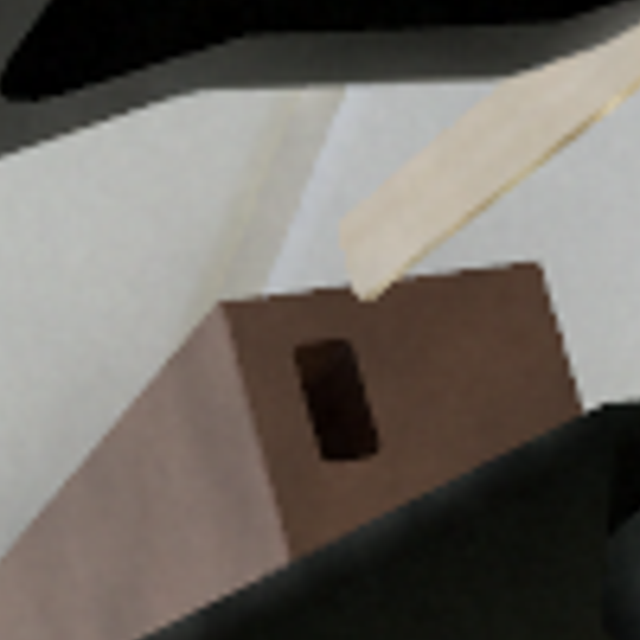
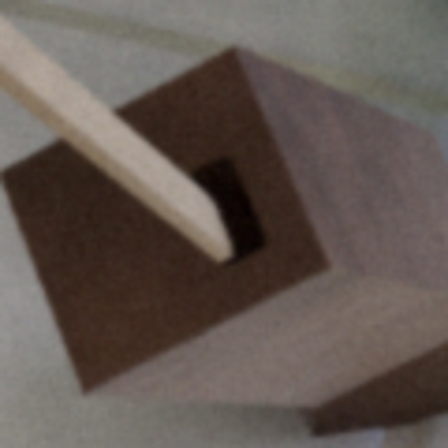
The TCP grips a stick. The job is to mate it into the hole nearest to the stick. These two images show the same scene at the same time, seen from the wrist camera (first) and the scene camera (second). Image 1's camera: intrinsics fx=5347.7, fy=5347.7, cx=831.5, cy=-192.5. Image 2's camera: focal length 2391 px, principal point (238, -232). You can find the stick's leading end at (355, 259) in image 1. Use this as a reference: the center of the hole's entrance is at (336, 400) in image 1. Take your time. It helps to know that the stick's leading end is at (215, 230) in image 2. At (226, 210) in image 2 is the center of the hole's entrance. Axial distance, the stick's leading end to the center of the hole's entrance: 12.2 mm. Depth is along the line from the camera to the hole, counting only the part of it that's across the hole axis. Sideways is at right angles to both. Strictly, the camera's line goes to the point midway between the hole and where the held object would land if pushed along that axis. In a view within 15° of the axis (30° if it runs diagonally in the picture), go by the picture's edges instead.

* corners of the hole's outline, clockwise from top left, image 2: (184, 176), (229, 152), (269, 245), (223, 269)
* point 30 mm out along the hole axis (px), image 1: (533, 187)
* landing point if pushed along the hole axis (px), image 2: (276, 244)
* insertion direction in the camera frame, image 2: [0.34, 0.26, 0.90]
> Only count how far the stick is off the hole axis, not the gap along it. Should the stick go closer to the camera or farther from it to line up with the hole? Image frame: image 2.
Farther
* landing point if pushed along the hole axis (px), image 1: (281, 343)
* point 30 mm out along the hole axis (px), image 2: (53, 166)
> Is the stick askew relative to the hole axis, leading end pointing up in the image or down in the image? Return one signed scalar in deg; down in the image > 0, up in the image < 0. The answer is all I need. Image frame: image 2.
10
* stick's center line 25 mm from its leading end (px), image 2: (77, 115)
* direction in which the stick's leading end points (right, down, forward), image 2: [0.31, 0.43, 0.85]
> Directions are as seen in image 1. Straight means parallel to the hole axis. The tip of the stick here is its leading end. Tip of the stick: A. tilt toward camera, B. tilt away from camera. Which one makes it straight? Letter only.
A
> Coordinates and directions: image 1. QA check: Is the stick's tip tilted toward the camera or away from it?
The tip is tilted 10° away from the camera.
